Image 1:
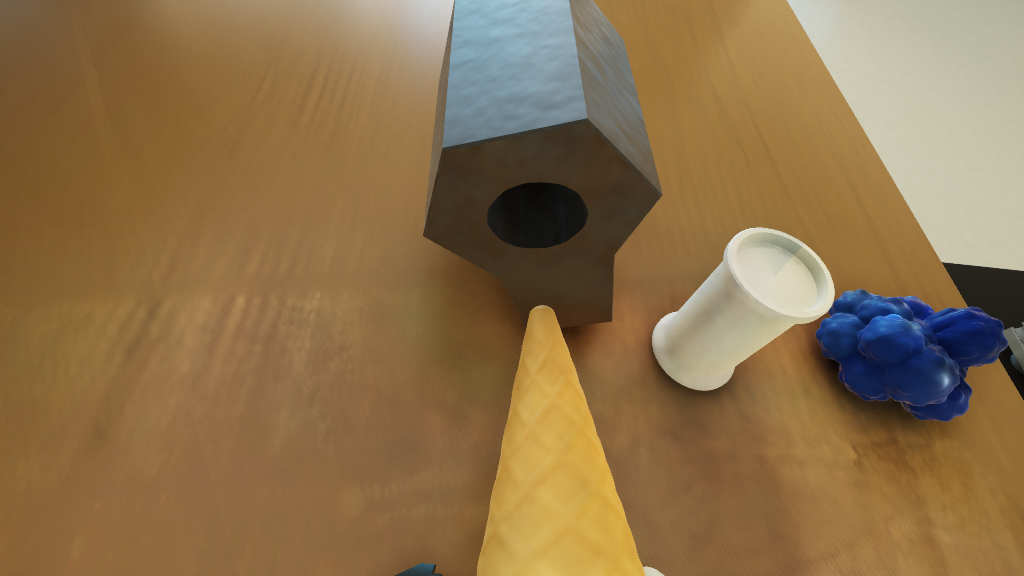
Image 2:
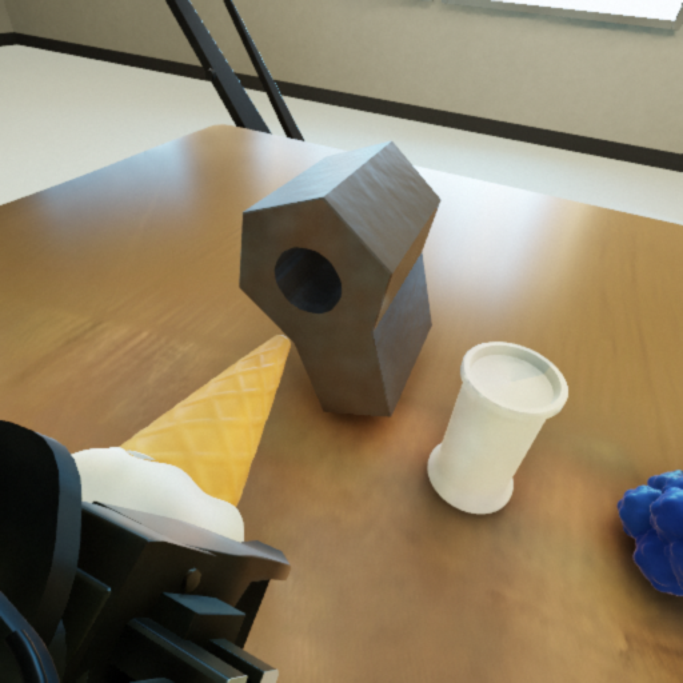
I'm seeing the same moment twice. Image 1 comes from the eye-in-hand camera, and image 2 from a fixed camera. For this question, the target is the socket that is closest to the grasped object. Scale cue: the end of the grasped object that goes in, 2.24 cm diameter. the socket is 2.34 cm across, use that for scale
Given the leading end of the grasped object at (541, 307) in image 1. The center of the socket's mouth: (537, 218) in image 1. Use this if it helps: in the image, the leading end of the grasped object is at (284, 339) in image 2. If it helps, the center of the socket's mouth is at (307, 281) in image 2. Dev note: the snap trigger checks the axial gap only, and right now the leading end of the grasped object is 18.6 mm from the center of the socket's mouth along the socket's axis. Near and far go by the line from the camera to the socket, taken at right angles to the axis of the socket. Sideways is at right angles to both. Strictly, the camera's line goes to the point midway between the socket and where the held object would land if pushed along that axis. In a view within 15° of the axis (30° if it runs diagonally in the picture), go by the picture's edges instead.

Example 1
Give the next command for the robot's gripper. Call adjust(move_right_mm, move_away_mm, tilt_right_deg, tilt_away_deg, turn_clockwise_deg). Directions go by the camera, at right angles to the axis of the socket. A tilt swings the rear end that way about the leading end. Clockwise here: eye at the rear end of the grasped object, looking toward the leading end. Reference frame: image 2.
adjust(-6.2, -6.4, -3, -2, 0)
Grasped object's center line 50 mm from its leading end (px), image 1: (558, 561)
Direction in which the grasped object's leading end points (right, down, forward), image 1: [-0.03, -0.88, 0.48]
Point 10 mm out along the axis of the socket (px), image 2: (292, 298)
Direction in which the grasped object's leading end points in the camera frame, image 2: [0.37, -0.62, 0.69]
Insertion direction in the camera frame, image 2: [0.39, -0.57, 0.72]
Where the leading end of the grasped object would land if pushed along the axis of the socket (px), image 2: (312, 306)
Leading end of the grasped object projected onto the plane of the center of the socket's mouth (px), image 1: (537, 241)
